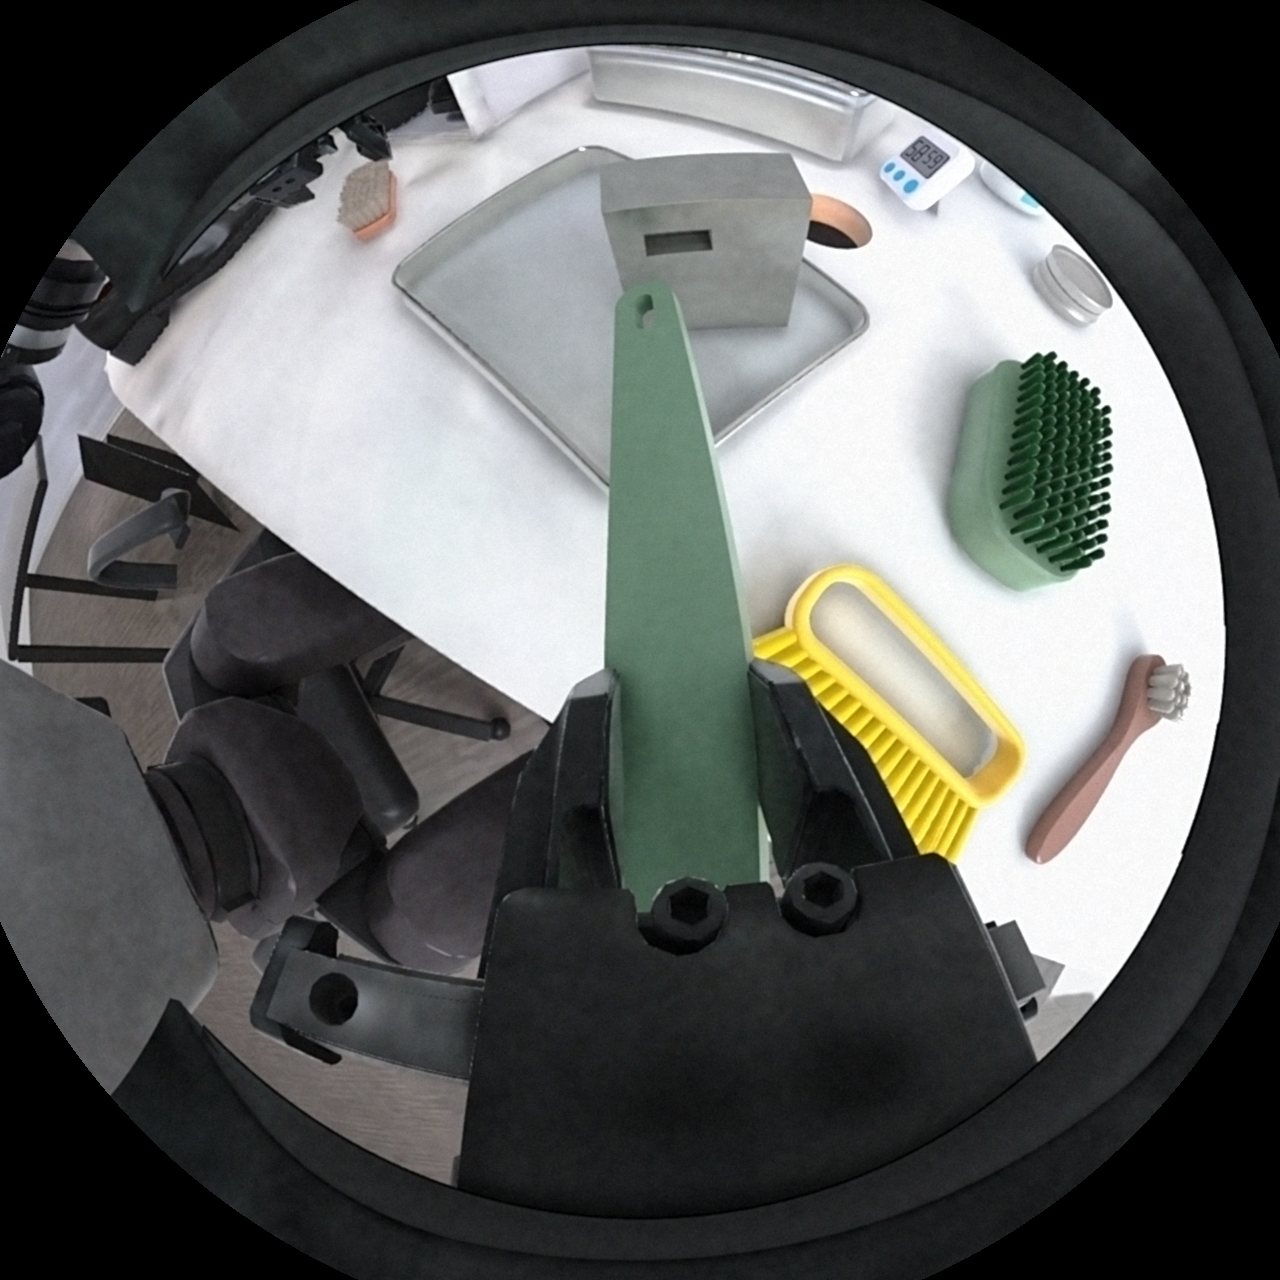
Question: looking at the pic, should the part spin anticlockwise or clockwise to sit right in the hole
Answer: clockwise
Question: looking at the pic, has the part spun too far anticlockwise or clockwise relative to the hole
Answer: anticlockwise
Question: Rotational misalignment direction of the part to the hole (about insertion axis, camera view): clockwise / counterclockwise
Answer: counterclockwise
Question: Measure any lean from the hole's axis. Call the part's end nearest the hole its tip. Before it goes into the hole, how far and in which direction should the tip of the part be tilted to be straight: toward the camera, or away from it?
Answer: 13° toward the camera
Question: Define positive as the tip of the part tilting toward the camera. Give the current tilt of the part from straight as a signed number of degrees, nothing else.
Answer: -13
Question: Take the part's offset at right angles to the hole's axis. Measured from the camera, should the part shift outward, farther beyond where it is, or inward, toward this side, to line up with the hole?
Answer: Inward
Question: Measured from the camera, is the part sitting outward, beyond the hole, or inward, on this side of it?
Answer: Outward
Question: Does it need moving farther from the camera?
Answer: No.
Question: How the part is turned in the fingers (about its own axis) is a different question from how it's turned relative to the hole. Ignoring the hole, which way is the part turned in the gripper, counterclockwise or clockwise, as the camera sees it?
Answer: It's turned counterclockwise in the gripper.
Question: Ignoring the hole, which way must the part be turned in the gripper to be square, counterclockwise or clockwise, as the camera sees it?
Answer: It must be turned clockwise in the gripper.
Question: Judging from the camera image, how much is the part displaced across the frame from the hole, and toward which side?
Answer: 14 mm toward the left
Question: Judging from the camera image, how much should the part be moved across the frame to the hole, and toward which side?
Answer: 14 mm toward the right
